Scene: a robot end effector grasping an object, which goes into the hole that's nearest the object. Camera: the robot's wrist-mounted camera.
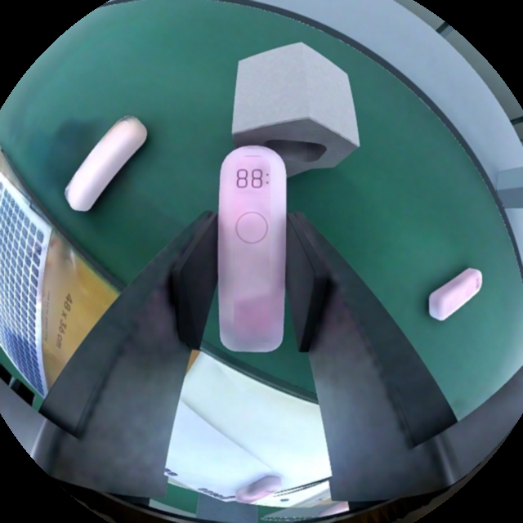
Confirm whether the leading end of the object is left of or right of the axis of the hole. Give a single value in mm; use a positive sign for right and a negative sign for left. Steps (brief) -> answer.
Leading end at (254, 151), hole at (292, 151)
Gap along the axis ≈ 2.1 mm
Pushed straight in, it lands at (254, 148)
Its miss has a component of 38.7 px left
Scale that way ≈ 1.99 px/mm
Offset = 38.7 / 1.99 = 19.4 mm
=> -19.4

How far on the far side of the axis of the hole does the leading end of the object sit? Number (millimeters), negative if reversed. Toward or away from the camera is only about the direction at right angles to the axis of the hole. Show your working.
Leading end at (254, 151), hole at (292, 151)
Gap along the axis ≈ 2.1 mm
Pushed straight in, it lands at (254, 148)
Its miss has a component of 3.0 px closer to the camera
Scale that way ≈ 0.79 px/mm
Offset = 3.0 / 0.79 = 3.8 mm
=> -3.8

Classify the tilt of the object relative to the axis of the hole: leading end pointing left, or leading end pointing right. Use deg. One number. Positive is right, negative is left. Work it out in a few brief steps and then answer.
Leading end at (254, 151)
50 mm back along its center line: (252, 252)
If it were straight, that would be at (251, 252)
The difference has a component of 1.0 px right
At about 2.12 px/mm, that's 1.0 / 2.12 = 0.5 mm
Its back end leans asin(0.5 / 50) = 1° that way, so its leading end points left
=> -1
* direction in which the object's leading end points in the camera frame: [0.01, -1.00, -0.07]
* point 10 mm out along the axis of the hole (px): (292, 169)
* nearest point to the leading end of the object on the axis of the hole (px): (292, 155)
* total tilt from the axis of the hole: 2 degrees
